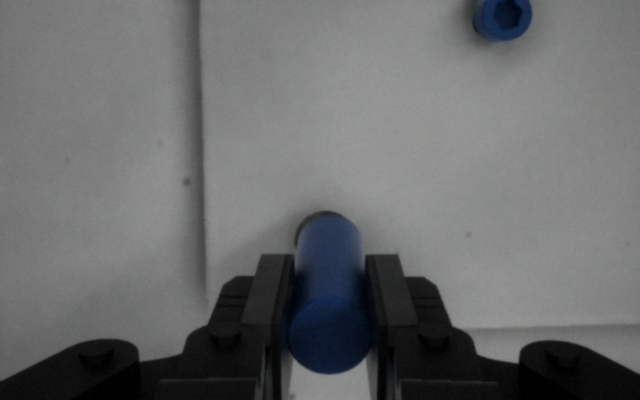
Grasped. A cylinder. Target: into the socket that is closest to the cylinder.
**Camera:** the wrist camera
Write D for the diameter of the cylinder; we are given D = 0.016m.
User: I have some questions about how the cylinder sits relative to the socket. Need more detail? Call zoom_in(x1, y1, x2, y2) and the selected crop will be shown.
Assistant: zoom_in(210, 200, 410, 400)
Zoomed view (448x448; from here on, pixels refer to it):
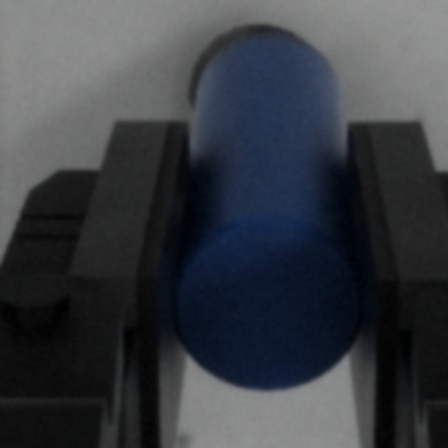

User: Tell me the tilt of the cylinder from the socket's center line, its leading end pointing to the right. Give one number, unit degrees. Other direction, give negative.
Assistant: 5.3

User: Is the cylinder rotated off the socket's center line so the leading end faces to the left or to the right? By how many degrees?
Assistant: 5.3 degrees right

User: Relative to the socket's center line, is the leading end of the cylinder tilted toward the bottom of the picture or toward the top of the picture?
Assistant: up

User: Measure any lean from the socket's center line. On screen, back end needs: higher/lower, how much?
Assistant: Higher, 9.5°

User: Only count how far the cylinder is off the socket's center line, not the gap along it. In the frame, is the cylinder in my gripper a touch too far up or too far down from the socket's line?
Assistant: up

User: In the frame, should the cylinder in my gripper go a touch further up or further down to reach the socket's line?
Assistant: down

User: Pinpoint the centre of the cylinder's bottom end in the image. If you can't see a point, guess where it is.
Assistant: [268, 99]

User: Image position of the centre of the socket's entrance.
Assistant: [258, 94]

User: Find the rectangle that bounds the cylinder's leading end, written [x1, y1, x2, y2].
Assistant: [197, 31, 340, 166]

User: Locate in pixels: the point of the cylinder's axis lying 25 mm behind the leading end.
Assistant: [268, 187]

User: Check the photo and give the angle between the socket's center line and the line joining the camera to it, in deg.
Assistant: 11.3

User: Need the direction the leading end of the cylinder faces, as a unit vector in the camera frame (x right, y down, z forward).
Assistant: [0.01, -0.28, 0.96]

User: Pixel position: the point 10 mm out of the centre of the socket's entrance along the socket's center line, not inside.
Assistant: [266, 109]

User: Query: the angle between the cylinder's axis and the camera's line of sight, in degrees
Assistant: 19.8

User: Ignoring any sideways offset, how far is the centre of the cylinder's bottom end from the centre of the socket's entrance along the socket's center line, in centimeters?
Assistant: Unclear from nearly end-on: about 0.70 to 2.80 cm. A look from the side would settle it.

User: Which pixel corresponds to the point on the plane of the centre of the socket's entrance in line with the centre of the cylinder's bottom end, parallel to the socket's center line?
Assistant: [258, 78]
